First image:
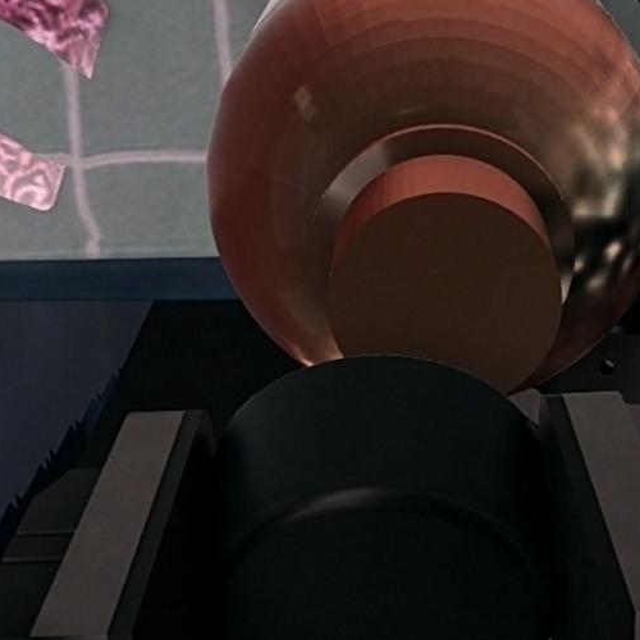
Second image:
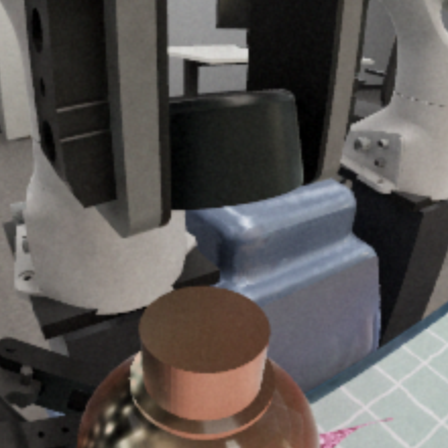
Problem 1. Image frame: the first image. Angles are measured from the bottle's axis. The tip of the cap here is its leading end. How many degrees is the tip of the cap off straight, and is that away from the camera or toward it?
15°, toward the camera
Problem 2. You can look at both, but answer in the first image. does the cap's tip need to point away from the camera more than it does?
yes
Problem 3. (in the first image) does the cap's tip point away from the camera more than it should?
no
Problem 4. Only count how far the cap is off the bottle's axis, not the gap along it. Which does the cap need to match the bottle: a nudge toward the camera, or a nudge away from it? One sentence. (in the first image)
It needs a nudge toward the camera.
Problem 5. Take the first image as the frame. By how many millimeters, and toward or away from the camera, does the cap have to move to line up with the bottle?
7.6 mm toward the camera.
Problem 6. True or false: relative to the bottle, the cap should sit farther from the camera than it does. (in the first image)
False
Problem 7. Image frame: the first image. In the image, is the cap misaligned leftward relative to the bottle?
Yes
